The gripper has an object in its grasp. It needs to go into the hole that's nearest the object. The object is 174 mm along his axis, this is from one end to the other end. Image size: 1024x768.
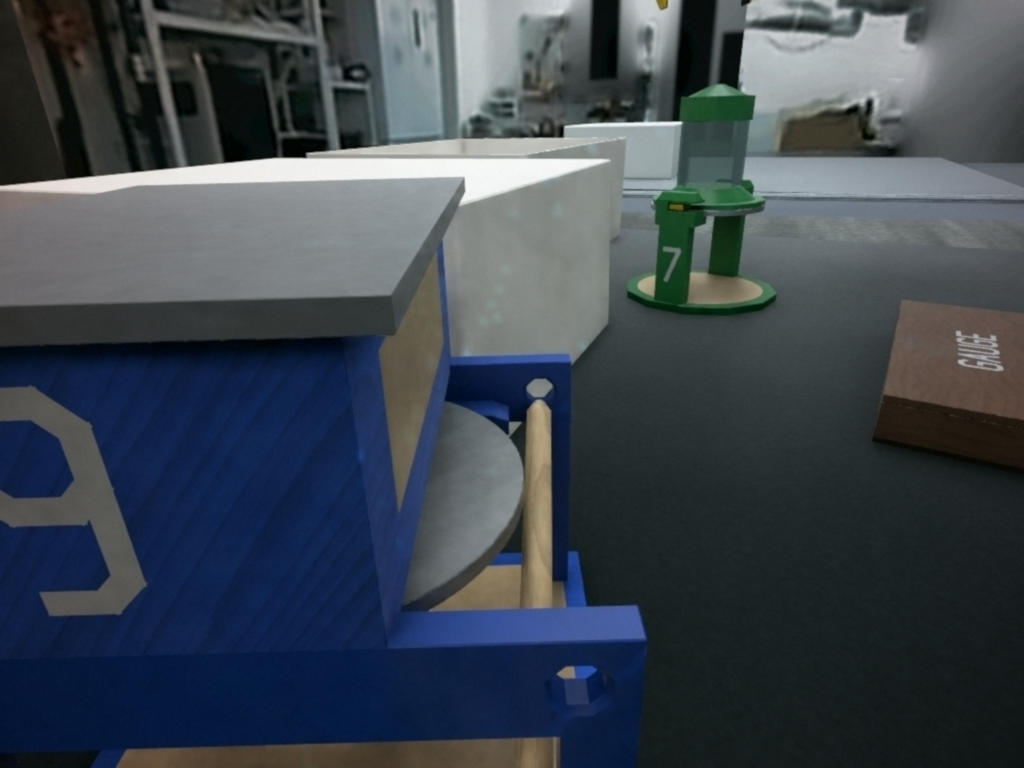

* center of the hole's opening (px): [540, 392]
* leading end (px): [539, 402]
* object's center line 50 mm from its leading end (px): [537, 517]
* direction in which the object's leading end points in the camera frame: [0.04, -0.63, 0.78]
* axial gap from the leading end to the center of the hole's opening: 2.6 mm
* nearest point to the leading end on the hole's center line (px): [540, 395]
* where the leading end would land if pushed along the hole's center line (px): [538, 399]
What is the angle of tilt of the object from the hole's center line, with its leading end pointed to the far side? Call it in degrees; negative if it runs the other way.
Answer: -14
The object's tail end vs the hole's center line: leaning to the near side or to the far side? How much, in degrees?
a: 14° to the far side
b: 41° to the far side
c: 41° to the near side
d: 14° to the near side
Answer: a
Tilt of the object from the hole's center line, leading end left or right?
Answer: right
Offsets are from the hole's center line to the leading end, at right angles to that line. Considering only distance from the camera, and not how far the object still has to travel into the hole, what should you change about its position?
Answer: Move it closer to the camera
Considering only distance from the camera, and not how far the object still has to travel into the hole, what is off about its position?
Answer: It is too far from the camera
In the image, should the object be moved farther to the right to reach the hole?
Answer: Yes
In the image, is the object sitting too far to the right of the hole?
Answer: No
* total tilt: 15°
